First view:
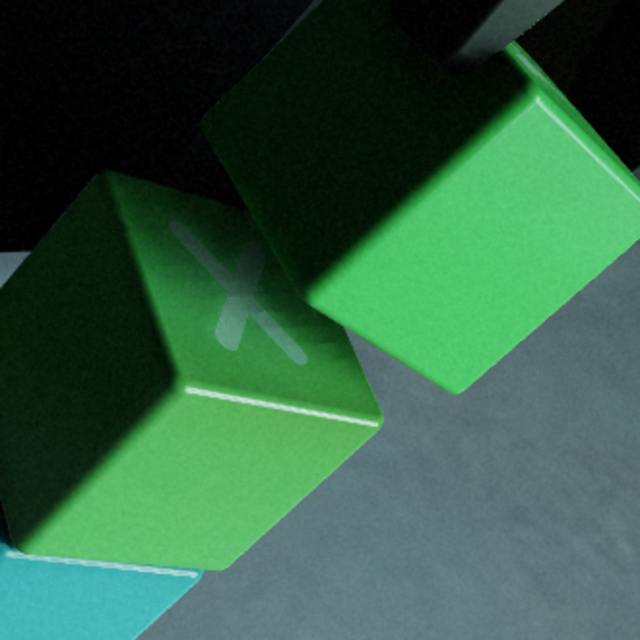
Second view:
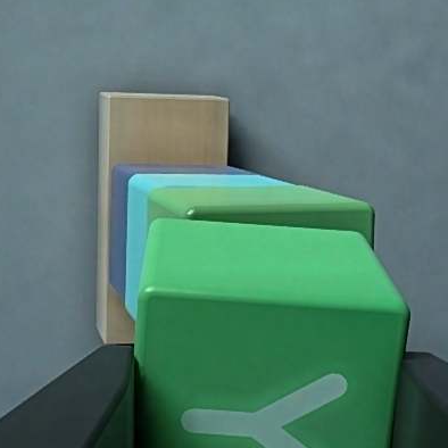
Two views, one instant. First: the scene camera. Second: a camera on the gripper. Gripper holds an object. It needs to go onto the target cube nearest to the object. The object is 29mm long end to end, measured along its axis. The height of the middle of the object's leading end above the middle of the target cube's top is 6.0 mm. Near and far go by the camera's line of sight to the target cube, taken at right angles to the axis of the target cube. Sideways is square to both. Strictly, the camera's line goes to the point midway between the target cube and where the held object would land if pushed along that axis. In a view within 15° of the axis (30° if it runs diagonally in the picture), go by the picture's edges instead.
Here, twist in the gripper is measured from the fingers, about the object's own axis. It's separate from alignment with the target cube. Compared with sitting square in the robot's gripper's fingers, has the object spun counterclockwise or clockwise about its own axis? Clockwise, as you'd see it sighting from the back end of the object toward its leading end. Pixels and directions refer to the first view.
clockwise

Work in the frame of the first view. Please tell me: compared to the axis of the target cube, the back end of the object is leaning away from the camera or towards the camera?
away

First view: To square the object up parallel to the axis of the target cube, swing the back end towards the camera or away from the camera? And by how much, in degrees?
15.2° towards

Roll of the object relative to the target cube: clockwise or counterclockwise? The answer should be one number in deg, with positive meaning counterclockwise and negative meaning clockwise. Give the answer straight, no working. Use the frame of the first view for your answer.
-2.9

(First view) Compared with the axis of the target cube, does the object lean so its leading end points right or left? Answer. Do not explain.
left

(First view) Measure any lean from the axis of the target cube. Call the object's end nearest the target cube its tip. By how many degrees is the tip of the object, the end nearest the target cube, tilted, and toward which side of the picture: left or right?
3.0° to the left

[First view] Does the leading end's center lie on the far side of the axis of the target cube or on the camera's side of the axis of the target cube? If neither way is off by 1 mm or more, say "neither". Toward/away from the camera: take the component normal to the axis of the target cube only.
far side

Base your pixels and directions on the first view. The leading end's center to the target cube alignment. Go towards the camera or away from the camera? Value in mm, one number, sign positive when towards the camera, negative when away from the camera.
6.0
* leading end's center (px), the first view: (325, 261)
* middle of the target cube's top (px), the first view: (247, 294)
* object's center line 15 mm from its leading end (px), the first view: (430, 165)
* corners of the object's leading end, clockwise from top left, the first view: (191, 118), (346, 228), (459, 403), (299, 303)
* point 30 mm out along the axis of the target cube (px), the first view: (436, 97)
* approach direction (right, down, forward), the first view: [-0.61, 0.63, 0.47]
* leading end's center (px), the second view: (248, 323)
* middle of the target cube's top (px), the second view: (281, 303)
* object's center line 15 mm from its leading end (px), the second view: (255, 367)
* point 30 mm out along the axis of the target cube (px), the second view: (366, 359)
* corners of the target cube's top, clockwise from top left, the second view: (184, 206), (378, 202), (372, 394), (183, 406)
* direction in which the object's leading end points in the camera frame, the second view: [0.04, -0.27, 0.96]
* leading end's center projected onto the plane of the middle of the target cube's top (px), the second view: (236, 313)
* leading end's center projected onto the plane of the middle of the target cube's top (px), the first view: (290, 297)

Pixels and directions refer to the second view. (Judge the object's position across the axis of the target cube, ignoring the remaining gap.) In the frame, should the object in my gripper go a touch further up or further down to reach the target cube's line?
up

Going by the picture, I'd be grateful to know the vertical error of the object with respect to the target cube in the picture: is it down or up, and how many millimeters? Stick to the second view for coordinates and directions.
Down, 1.2 mm
